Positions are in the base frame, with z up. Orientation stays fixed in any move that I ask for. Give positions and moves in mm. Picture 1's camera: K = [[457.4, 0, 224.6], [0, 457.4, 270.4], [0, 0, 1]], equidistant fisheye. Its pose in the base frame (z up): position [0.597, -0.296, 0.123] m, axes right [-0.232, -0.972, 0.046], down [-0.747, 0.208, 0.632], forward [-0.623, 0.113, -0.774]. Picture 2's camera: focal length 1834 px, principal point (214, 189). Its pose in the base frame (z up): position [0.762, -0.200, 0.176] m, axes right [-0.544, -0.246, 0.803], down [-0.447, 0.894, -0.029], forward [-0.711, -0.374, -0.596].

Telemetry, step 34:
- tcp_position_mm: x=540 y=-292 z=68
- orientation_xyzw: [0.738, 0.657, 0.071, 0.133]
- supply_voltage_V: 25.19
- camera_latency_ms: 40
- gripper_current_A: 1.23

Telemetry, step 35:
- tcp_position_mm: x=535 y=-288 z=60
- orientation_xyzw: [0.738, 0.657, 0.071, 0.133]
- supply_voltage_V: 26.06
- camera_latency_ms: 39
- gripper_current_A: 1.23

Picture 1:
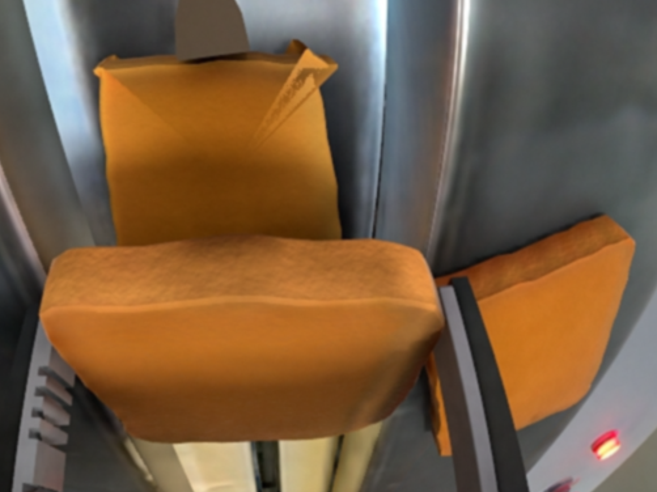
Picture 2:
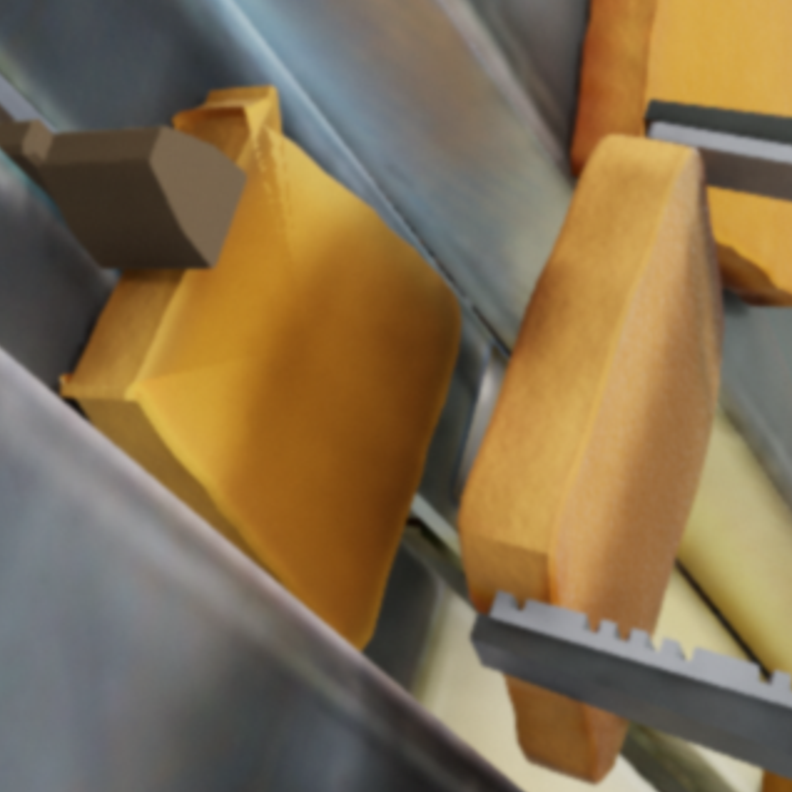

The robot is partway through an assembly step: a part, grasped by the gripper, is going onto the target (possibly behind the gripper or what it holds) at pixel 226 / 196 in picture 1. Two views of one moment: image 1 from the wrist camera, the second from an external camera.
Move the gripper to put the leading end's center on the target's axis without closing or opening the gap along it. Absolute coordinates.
x=561 y=-289 z=60
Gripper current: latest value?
1.23 A
